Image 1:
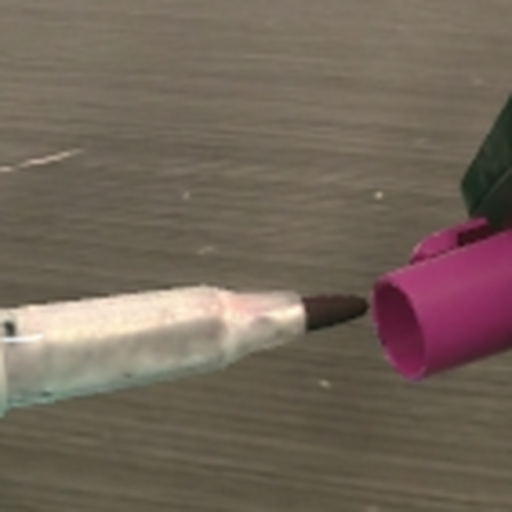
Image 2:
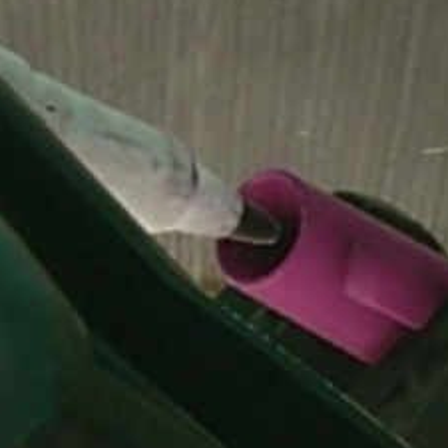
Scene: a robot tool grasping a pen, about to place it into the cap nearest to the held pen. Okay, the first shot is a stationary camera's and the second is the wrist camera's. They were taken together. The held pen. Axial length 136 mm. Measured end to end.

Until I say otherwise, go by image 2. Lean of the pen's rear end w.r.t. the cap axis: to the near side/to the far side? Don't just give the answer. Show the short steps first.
If it were straight, the pen would be seen about 47° from end-on
It's seen about 39° from end-on
Its rear end leans 47 - 39 = 8° to the near side, so its leading end points to the far side
Final answer: near side

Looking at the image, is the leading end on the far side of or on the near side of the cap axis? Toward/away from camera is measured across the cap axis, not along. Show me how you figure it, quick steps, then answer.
Image 2: leading end at (274, 233), cap at (259, 227)
Image 1: leading end at (368, 304), cap at (398, 329)
Let g be the gap along the axis, d the offset away from image 2's camera, and s the offset downward in image 2
s ≈ -0.2 mm
In image 2 it looks -1.3 mm out along the axis: 0.74 g + 0.68 d = -1.3
In image 1 it looks 1.9 mm out along the axis: 0.91 g - 0.16 d - 0.38 s = 1.9
Solving: g = 1.4 mm, d = -3.4 mm
Final answer: near side

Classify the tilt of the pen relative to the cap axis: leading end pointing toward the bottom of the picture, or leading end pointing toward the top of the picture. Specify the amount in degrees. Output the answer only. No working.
up, 5°
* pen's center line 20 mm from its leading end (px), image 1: (172, 334)
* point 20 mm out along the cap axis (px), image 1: (209, 395)
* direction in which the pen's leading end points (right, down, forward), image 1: [0.93, -0.13, 0.34]
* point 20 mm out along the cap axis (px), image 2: (100, 136)
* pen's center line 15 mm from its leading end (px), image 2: (165, 187)
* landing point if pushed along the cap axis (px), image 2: (285, 239)
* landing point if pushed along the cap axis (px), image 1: (380, 300)

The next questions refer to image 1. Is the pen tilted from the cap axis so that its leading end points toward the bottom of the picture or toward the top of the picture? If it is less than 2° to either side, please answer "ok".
down

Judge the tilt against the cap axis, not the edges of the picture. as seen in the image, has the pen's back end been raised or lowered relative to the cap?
it's been raised.

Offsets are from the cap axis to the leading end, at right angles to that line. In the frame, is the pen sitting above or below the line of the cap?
Above

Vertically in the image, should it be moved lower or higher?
Lower
